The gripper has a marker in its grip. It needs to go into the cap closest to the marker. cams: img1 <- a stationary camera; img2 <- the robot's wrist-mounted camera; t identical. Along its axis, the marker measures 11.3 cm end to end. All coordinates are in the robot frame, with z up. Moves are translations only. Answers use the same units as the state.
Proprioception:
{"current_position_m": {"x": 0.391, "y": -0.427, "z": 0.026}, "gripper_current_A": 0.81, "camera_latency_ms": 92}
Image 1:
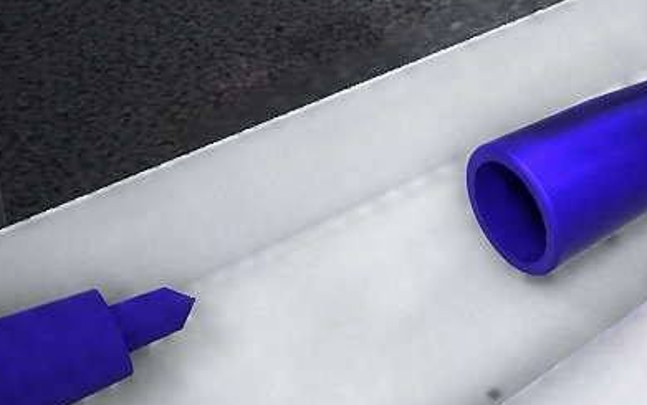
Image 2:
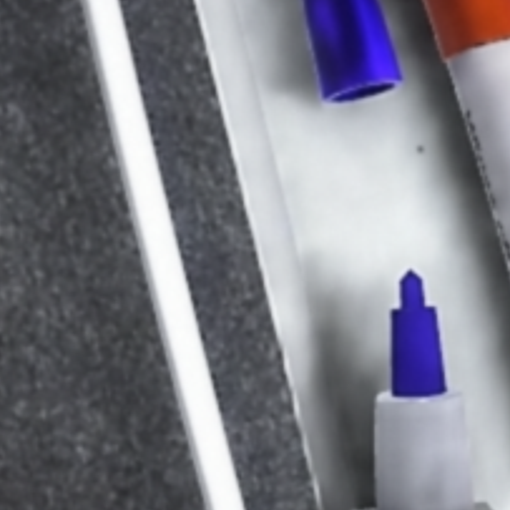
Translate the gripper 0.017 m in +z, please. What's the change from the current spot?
{"x": 0.000, "y": 0.000, "z": 0.017}
